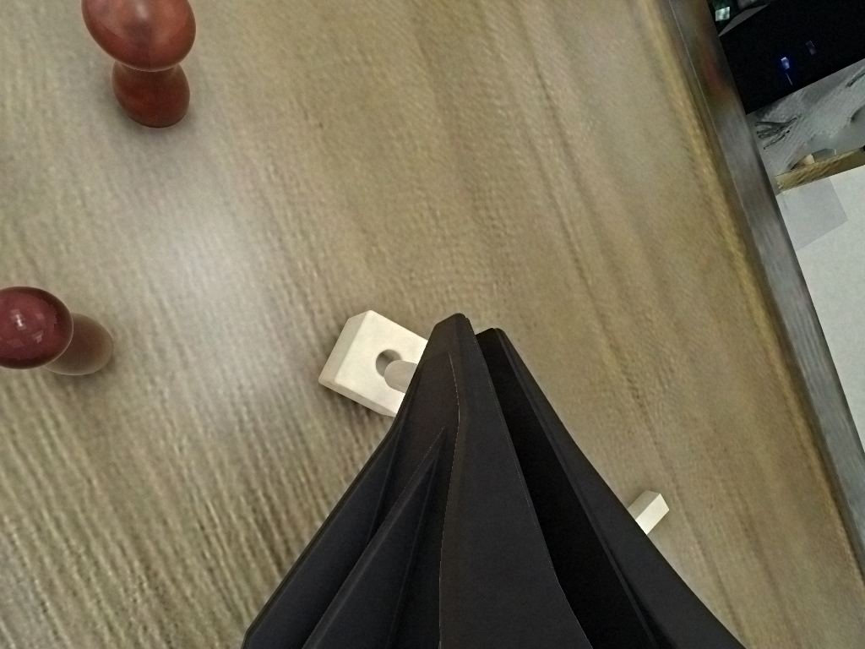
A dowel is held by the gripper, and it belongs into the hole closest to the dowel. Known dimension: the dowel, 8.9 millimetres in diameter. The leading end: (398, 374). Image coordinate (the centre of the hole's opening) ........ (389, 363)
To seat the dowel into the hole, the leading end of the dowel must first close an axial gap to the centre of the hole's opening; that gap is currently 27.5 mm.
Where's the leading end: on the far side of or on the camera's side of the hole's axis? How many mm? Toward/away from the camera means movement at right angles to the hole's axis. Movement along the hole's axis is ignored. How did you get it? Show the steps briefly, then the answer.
Leading end at (398, 374), hole at (389, 363)
Gap along the axis ≈ 27.5 mm
Pushed straight in, it lands at (370, 375)
Its miss has a component of 19.4 px towards the camera
Scale that way ≈ 2.74 px/mm
Offset = 19.4 / 2.74 = 7.1 mm
=> 7.1 mm to the camera's side

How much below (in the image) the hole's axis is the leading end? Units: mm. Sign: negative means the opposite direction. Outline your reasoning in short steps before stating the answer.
Leading end at (398, 374), hole at (389, 363)
Gap along the axis ≈ 27.5 mm
Pushed straight in, it lands at (370, 375)
Its miss has a component of 10.5 px down in the image
Scale that way ≈ 2.88 px/mm
Offset = 10.5 / 2.88 = 3.6 mm
=> 3.6

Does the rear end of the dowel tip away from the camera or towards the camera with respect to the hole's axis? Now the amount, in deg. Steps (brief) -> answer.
Leading end at (398, 374)
10 mm back along its center line: (408, 378)
If it were straight, that would be at (410, 374)
The difference has a component of 1.4 px towards the camera
At about 3.31 px/mm, that's 1.4 / 3.31 = 0.4 mm
Its rear end leans asin(0.4 / 10) = 2° that way, so its leading end points away from the camera
=> 2° towards

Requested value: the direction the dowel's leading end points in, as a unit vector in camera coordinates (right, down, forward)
[-0.36, -0.01, 0.93]

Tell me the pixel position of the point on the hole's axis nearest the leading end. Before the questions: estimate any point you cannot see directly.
(419, 361)
